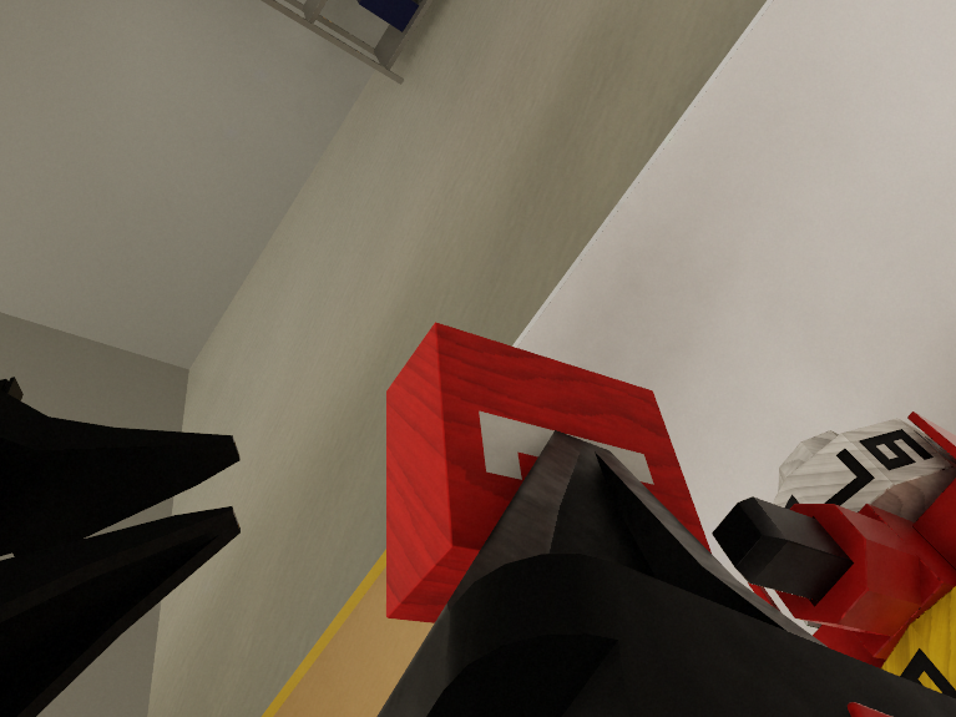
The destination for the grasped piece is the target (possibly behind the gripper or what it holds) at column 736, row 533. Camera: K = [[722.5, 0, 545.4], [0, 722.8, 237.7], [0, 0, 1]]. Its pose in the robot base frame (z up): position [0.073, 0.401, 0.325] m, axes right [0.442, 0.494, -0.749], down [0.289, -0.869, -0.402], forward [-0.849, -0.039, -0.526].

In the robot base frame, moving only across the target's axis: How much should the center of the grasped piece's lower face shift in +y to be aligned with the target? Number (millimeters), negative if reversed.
0.0
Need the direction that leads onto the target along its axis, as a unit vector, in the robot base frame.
[0.00, 0.00, -1.00]
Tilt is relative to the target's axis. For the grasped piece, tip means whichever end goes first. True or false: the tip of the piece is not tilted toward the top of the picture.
False
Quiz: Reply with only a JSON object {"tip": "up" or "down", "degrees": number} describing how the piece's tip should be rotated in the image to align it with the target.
{"tip": "down", "degrees": 3}
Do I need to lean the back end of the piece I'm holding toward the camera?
Yes.
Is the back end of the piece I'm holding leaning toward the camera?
No.
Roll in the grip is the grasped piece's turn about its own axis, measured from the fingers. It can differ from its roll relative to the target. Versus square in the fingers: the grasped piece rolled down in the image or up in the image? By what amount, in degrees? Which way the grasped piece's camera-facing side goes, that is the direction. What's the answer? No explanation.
Down, 12°
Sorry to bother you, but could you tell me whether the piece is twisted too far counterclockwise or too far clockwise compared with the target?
Clockwise
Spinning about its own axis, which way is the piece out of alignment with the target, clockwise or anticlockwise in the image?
It's out clockwise.
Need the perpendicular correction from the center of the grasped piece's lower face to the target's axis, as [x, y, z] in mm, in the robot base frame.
[0.1, 0.0, 0.0]
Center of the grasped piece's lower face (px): (653, 507)
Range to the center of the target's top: 16.0 cm
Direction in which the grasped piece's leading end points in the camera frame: [0.83, 0.34, 0.45]
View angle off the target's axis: 37°
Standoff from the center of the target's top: 24.7 mm
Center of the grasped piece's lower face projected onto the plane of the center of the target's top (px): (736, 533)
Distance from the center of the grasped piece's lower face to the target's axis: 0.1 mm
